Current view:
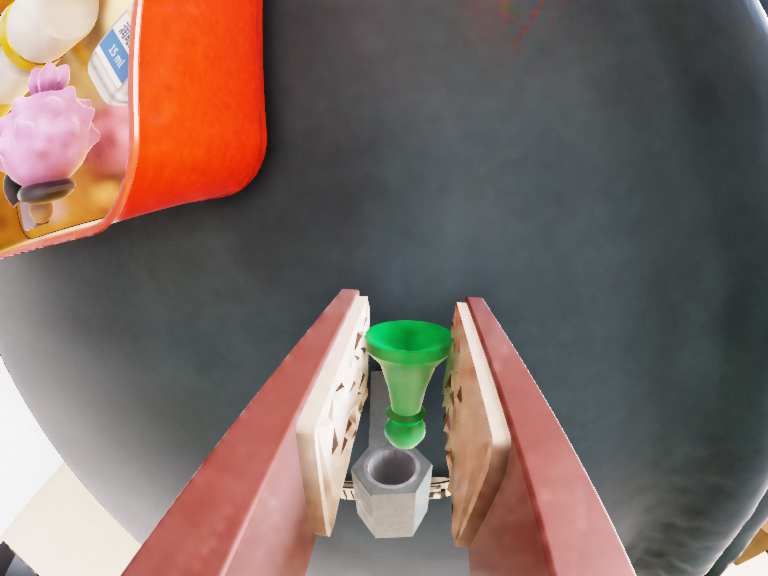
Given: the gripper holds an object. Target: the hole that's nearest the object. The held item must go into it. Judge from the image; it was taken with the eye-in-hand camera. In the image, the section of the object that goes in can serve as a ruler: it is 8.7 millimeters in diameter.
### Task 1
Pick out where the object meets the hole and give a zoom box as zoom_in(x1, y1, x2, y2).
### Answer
zoom_in(280, 300, 530, 550)
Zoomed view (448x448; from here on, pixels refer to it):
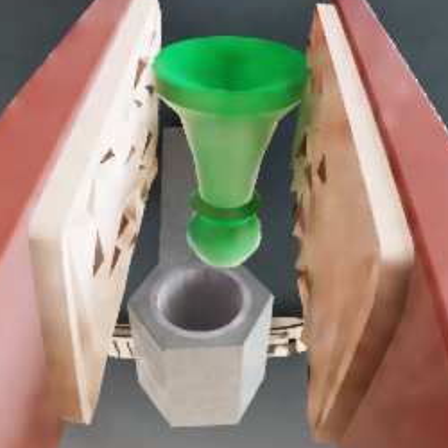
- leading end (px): x=222, y=257
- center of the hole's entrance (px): x=200, y=298
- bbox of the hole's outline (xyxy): [157, 268, 243, 332]
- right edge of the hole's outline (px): x=243, y=298
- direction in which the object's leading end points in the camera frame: [-0.01, 0.97, 0.23]
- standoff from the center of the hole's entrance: 12.3 mm
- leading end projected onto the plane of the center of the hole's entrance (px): x=221, y=316
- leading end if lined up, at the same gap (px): x=199, y=239
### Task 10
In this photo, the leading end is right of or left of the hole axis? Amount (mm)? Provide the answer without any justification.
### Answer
2.9 mm right
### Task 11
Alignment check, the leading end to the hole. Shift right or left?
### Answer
left
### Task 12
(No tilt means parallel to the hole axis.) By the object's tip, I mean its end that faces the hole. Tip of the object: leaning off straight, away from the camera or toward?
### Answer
Toward
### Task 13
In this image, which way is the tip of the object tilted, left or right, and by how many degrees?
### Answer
Left, 2 degrees
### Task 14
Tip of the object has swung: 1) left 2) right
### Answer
1
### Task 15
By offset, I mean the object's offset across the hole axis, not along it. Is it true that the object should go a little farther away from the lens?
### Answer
Yes
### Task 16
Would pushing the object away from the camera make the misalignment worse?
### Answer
No
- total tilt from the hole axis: 7 degrees
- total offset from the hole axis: 4.4 mm
